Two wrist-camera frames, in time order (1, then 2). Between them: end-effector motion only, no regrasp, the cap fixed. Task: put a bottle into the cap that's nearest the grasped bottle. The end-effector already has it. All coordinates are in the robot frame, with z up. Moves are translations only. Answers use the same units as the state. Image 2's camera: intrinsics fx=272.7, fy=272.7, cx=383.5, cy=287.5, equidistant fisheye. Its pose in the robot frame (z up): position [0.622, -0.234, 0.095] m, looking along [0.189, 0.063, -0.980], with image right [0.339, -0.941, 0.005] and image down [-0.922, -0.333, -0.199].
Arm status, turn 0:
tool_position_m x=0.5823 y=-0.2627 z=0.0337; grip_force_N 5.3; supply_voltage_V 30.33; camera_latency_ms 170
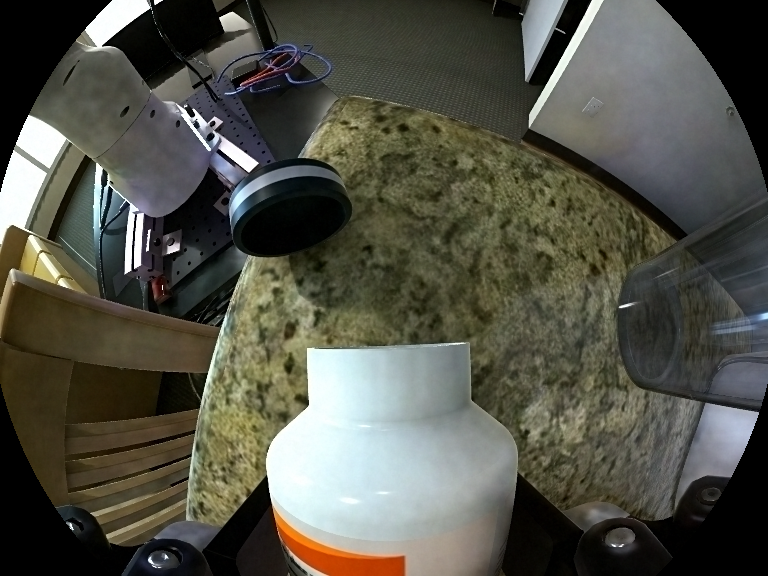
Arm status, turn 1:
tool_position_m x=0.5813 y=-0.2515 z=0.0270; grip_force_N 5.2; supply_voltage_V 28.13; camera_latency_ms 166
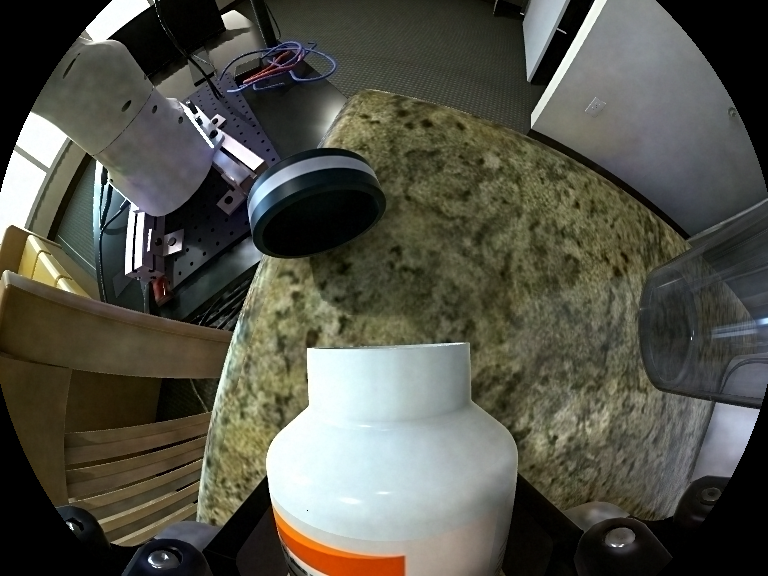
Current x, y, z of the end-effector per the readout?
x=0.5813 y=-0.2515 z=0.0270
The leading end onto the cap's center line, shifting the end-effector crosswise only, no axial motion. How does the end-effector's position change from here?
x=-0.0038 y=0.0045 z=-0.0162
